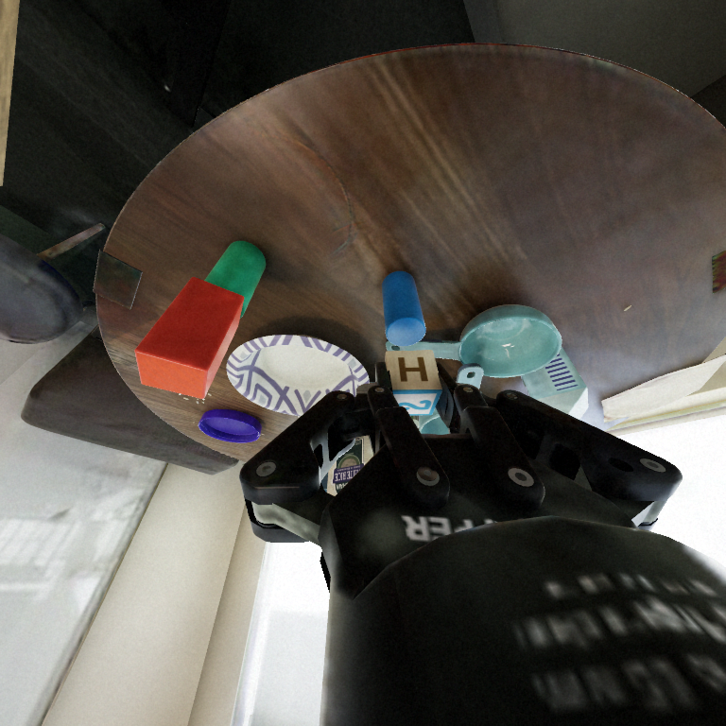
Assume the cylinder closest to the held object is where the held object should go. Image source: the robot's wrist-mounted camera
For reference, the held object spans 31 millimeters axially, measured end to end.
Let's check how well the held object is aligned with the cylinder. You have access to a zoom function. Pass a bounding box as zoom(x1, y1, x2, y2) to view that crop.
zoom(330, 310, 460, 440)
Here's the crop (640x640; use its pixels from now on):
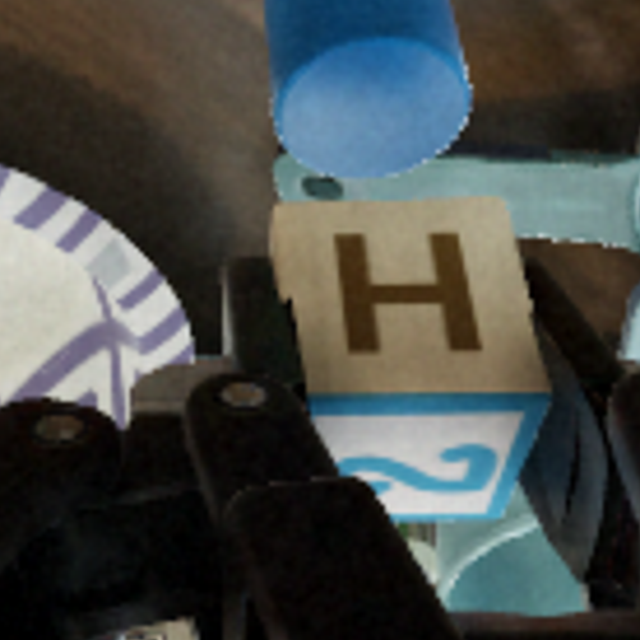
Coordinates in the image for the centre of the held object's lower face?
(375, 266)
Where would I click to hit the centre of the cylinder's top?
(372, 115)
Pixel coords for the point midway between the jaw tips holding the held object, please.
(376, 324)
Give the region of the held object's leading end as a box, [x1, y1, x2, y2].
[261, 192, 506, 332]
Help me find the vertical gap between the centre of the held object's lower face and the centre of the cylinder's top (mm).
25.6 mm
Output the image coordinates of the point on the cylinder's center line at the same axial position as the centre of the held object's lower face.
(393, 248)
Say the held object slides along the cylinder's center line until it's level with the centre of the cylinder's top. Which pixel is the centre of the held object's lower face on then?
(356, 133)
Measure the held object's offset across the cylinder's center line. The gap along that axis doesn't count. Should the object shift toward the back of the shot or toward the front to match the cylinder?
Toward the front
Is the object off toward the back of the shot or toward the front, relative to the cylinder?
Toward the back
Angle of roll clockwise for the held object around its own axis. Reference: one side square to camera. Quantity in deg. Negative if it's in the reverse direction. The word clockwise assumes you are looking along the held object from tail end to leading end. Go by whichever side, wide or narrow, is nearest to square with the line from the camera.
11
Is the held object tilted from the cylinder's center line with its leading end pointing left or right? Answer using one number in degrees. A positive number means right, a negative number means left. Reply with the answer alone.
0
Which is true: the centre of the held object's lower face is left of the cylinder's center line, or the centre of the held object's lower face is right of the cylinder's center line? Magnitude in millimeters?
Left, 2.7 mm
